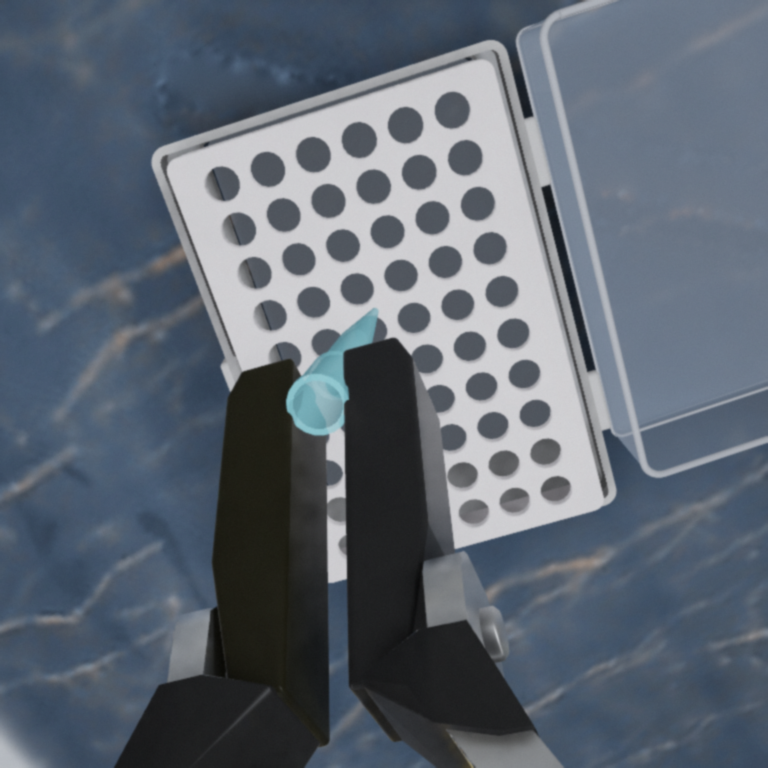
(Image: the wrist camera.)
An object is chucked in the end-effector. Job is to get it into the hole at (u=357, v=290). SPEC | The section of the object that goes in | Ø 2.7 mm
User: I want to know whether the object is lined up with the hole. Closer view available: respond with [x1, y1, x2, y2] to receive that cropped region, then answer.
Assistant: [300, 240, 410, 350]
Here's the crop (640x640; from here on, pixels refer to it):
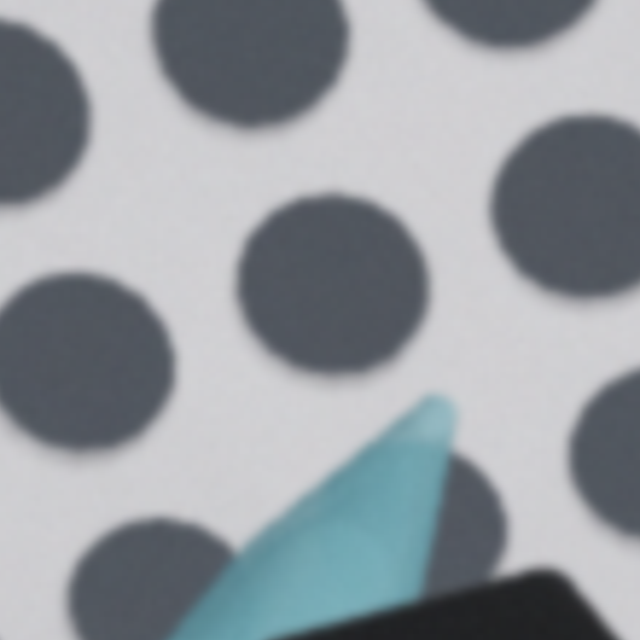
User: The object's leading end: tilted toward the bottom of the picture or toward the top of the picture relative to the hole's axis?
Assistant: Down
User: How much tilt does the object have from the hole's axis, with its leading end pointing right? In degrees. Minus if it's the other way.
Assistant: 7
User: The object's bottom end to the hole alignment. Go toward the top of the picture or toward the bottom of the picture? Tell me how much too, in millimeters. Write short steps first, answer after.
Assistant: Leading end at (436, 415), hole at (331, 291)
Gap along the axis ≈ 11.9 mm
Pushed straight in, it lands at (437, 340)
Its miss has a component of 48.9 px toward the bottom of the picture
Scale that way ≈ 24.73 px/mm
Offset = 48.9 / 24.73 = 2.0 mm
Answer: Up, 2.0 mm
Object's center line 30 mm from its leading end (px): (323, 596)
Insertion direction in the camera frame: [-0.01, -0.33, 0.95]
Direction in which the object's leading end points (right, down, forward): [0.11, -0.27, 0.96]
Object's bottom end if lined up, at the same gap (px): (324, 364)
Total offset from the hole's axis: 4.6 mm
